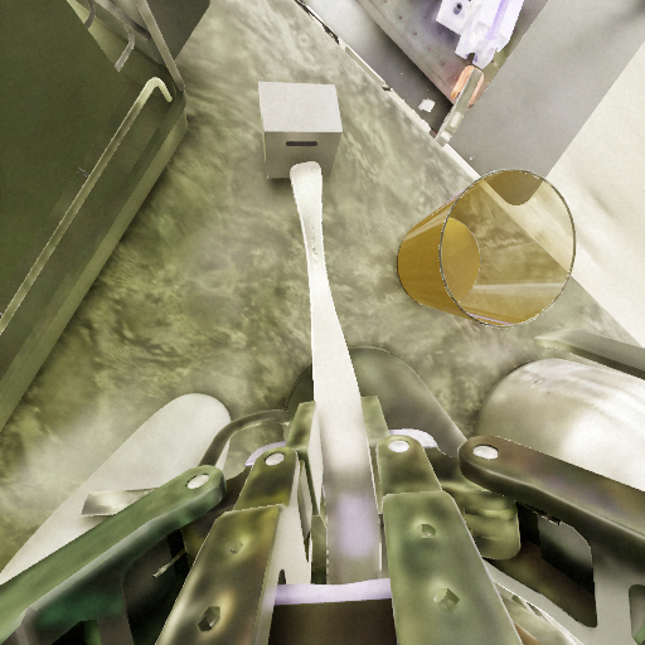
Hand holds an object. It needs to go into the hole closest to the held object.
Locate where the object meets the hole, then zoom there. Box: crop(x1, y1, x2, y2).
crop(220, 120, 380, 280)
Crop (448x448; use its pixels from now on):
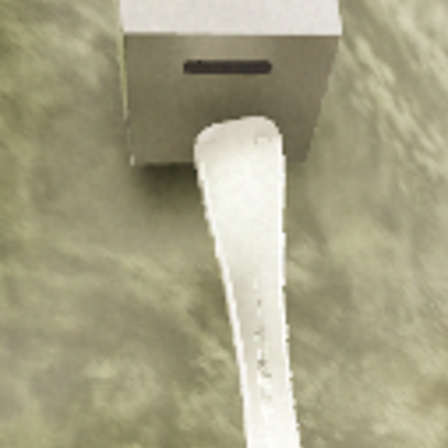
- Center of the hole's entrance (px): (228, 67)
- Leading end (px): (234, 123)
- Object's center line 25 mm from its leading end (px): (243, 186)
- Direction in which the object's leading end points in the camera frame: [-0.11, -0.87, 0.48]
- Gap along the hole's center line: 13.5 mm
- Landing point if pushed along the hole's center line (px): (228, 75)

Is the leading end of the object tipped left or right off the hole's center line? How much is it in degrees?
0°

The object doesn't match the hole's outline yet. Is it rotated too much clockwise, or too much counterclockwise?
It's rotated too much counterclockwise.

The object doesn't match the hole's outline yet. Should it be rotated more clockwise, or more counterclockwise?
It should be rotated more clockwise.

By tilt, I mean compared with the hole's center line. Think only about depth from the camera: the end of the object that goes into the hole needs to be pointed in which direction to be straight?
Toward the camera

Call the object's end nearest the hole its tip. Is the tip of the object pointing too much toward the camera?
No

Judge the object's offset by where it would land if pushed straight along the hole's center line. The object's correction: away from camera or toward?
Toward the camera.

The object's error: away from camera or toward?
Away from the camera.
